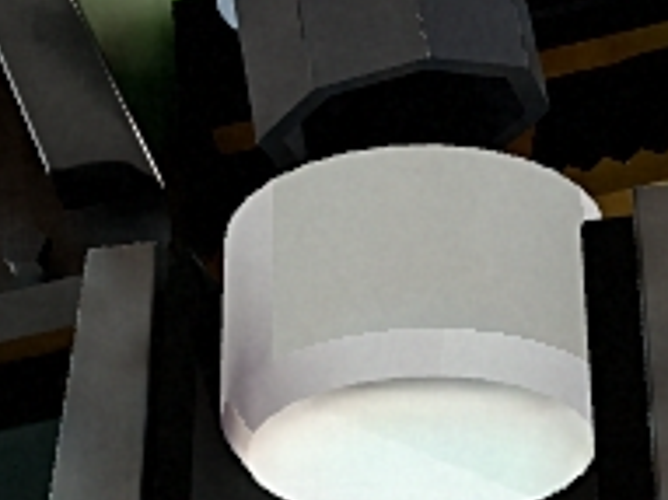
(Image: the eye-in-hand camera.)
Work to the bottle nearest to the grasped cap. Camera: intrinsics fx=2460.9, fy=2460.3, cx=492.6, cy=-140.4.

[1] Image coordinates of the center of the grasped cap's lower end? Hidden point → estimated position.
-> (415, 243)
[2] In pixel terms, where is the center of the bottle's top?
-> (405, 126)
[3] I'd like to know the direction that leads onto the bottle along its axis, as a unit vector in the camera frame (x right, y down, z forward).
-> [-0.19, -0.85, 0.50]
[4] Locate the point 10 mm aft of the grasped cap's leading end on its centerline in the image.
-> (420, 403)
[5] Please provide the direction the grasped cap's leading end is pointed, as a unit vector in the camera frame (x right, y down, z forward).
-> [-0.04, -0.79, 0.61]
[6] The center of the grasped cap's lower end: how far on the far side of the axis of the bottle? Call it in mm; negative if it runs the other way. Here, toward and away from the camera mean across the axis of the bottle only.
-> 4.8
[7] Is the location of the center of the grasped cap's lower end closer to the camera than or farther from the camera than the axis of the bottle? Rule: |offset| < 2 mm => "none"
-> Farther
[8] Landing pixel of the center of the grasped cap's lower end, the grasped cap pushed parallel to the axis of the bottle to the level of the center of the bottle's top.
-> (400, 161)
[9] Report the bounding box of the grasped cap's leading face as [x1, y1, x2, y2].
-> [226, 145, 604, 329]
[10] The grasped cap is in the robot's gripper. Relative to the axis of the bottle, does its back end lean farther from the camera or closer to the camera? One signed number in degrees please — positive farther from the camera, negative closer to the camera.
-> -8
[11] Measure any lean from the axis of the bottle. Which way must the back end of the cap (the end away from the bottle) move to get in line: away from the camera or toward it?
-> Away from the camera
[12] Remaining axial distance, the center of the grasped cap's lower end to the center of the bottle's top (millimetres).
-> 5.2 mm
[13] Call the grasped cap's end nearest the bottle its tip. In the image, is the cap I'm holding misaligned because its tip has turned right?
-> Yes
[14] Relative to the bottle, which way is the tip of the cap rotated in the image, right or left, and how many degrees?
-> Right, 8 degrees
